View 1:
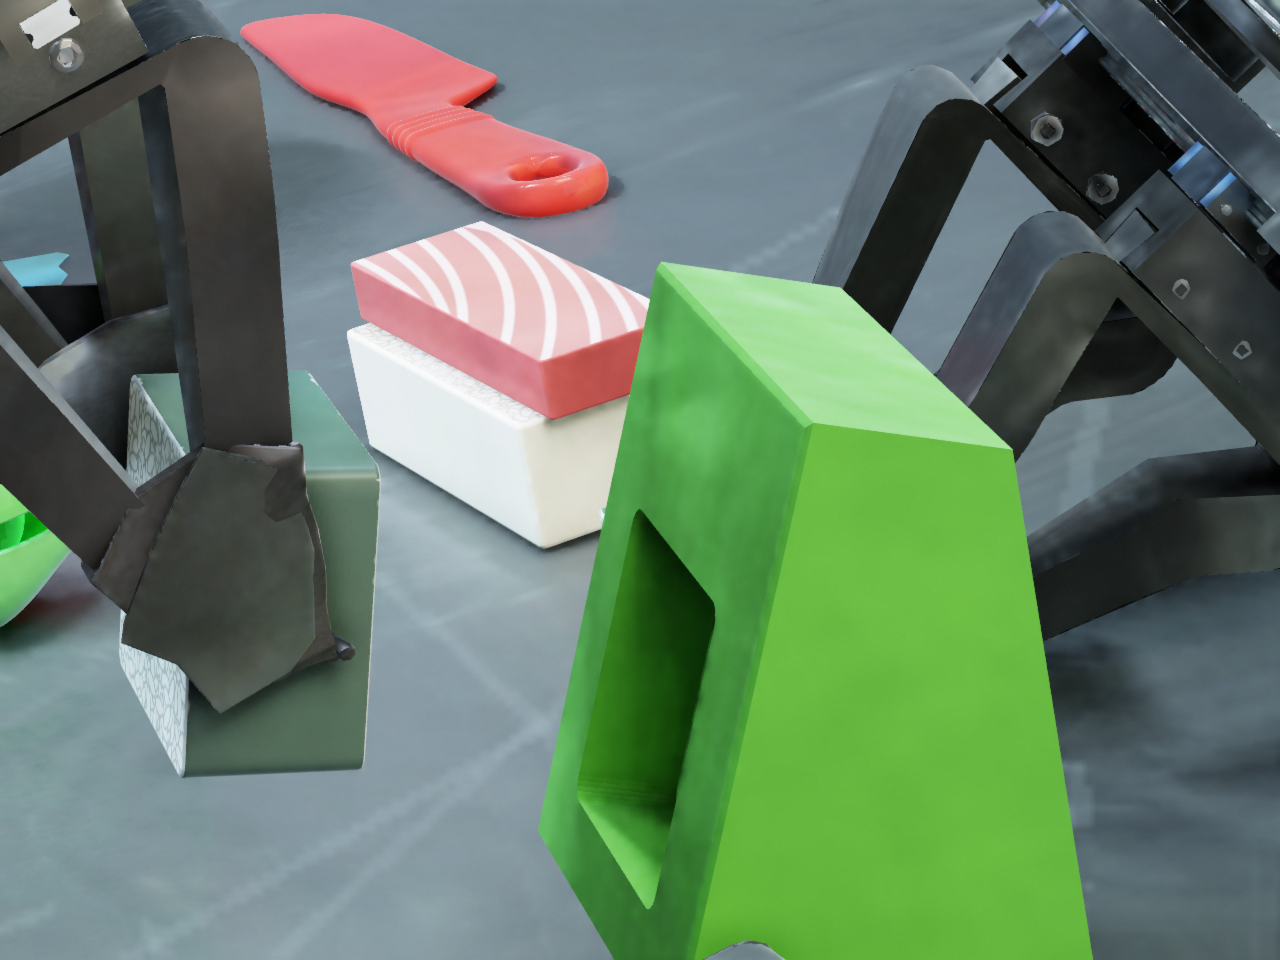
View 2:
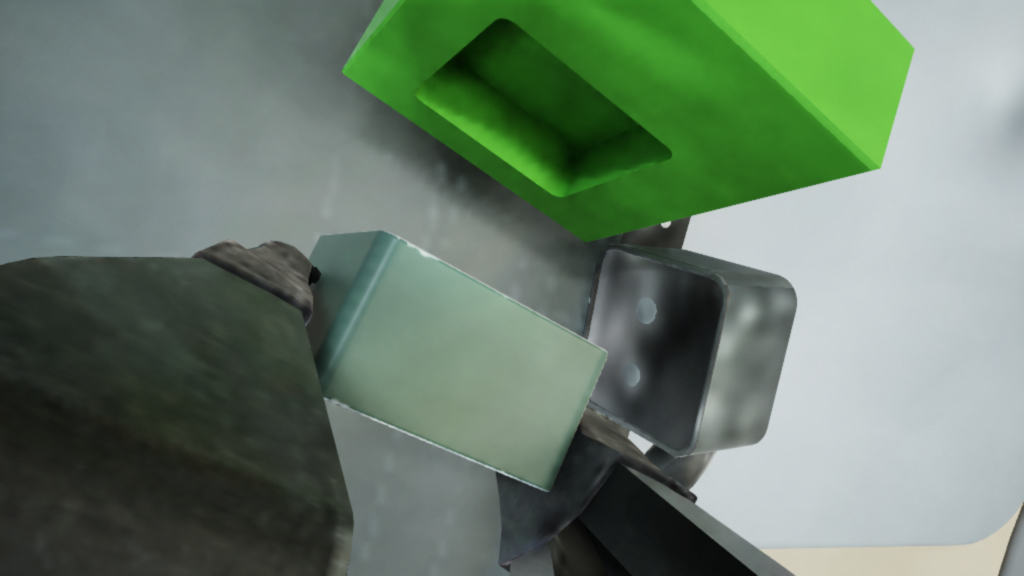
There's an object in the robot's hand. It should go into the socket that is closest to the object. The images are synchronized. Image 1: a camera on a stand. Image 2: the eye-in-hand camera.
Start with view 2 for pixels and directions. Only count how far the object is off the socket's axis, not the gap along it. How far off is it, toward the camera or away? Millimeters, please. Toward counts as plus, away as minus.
+11.8 mm
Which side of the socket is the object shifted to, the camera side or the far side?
The camera side, 11.8 mm.
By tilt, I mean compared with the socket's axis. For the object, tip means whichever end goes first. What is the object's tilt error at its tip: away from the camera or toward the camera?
The tip is off by 9° toward the camera.
